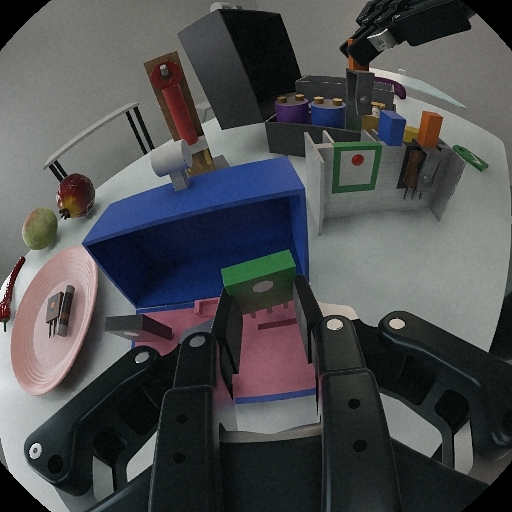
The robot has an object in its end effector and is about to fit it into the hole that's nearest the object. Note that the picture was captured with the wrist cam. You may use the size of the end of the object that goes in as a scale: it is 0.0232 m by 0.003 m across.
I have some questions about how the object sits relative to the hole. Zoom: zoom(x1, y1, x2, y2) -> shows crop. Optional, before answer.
zoom(220, 250, 340, 370)
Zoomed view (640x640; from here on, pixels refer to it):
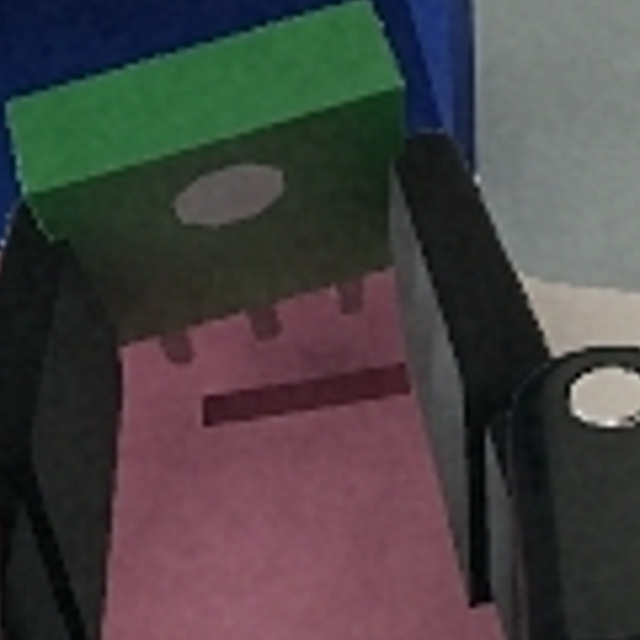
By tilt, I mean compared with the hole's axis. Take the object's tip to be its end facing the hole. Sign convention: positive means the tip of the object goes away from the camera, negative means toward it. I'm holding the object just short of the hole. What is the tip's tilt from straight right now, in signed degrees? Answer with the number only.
1.8
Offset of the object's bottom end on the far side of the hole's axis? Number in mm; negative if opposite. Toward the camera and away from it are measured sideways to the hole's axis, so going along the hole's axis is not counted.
5.9
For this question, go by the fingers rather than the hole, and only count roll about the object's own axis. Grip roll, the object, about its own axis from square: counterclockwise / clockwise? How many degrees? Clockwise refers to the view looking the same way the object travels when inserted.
8.9° counterclockwise
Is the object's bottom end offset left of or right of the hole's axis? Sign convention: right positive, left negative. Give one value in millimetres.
-2.1
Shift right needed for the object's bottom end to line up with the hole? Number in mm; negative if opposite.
2.1
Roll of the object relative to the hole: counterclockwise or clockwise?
Counterclockwise
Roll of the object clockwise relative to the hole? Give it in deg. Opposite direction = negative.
-8.2
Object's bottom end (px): [268, 336]
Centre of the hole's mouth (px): [305, 395]
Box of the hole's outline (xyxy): [202, 364, 408, 426]
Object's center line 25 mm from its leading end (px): [243, 249]
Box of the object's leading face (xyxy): [176, 302, 360, 370]
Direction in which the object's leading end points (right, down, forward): [0.15, 0.56, 0.81]
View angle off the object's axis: 20.8°
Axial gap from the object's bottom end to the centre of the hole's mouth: 6.8 mm
